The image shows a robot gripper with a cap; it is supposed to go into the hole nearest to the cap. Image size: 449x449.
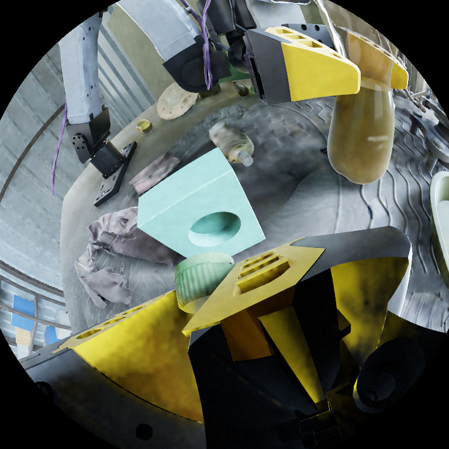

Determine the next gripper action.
Tilt the cap's tail end 4° away from the camera, pivoting on its leading end. Shift the cap 11.3 mm right and 3.7 mm away from the camera. Then guide it straight in.
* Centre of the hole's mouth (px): (215, 231)
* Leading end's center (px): (204, 270)
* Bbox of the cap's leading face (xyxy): [173, 252, 233, 283]
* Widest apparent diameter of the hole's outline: 55 px
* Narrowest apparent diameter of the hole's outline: 32 px
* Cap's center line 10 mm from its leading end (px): (209, 289)
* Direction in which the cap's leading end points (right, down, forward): [-0.28, -0.71, 0.64]
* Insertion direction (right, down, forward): [-0.30, -0.75, 0.59]
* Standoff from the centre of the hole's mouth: 22.0 mm
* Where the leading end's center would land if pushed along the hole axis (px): (194, 233)
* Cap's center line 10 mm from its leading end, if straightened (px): (209, 289)
